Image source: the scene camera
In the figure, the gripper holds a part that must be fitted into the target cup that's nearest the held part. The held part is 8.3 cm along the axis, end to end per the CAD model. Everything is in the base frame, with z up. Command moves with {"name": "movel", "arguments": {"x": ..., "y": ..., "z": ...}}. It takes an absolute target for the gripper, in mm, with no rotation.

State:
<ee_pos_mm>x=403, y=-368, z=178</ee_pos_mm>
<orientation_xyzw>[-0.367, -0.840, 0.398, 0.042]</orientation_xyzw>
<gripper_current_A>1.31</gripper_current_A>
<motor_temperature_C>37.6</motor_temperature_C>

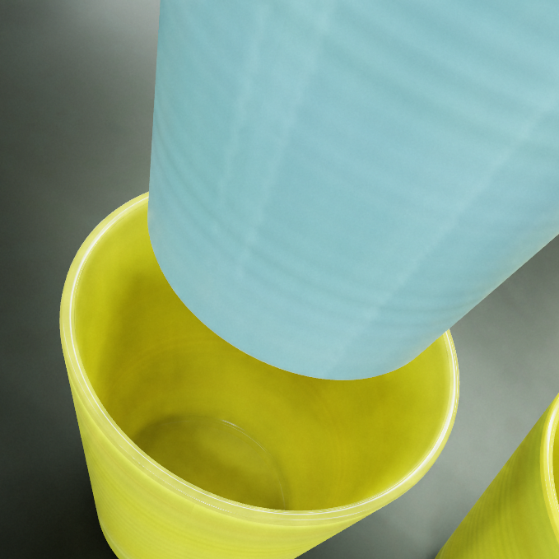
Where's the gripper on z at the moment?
178 mm
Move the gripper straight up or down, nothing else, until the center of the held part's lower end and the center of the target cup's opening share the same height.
{"name": "movel", "arguments": {"x": 403, "y": -368, "z": 163}}
